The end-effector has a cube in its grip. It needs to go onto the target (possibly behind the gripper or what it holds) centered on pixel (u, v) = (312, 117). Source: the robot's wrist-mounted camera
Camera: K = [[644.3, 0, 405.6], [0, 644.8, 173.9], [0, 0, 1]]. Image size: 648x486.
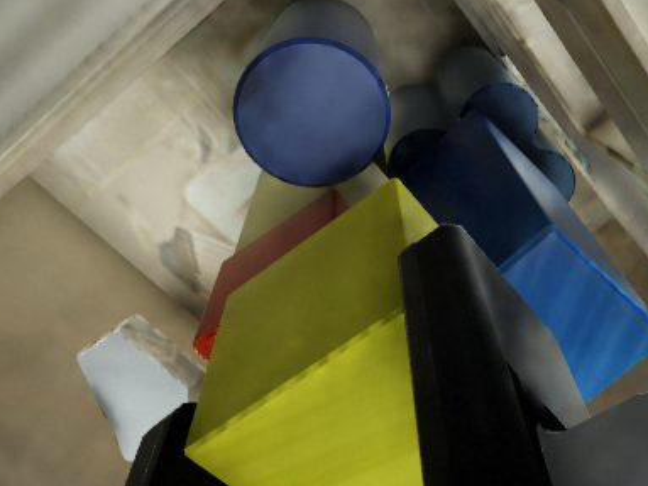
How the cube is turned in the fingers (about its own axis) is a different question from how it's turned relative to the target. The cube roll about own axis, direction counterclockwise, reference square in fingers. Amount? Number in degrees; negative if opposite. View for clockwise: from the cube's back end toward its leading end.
-1
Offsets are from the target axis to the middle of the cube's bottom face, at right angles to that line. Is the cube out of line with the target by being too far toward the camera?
No
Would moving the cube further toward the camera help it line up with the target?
Yes
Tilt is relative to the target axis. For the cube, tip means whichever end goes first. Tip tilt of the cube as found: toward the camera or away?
As found, the tip is tilted 3° toward the camera.
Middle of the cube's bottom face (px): (375, 305)
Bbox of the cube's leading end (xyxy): [226, 173, 516, 414]
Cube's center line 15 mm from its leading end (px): (379, 380)
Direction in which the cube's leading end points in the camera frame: [-0.07, -0.42, 0.90]
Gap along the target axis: 37 mm
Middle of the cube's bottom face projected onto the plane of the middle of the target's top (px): (367, 197)
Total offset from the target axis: 19 mm
